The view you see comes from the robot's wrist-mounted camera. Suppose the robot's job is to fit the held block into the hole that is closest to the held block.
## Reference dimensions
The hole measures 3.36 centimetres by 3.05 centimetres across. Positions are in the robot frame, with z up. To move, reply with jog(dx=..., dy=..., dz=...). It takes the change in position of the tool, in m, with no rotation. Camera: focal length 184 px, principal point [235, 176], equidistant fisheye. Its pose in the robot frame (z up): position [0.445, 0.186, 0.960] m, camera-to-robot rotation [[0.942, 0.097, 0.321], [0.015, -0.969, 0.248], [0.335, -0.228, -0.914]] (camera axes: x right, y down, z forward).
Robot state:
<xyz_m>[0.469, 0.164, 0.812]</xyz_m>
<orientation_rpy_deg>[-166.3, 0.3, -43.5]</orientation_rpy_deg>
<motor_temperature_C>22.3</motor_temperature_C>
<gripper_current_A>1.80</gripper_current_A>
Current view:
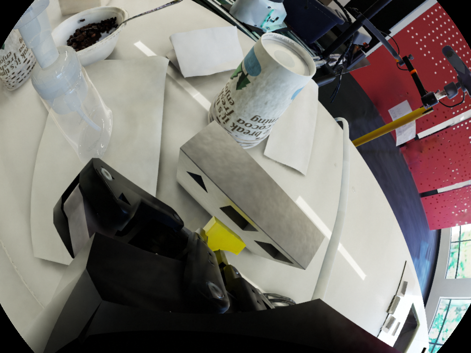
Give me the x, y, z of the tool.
[0.469, 0.164, 0.812]
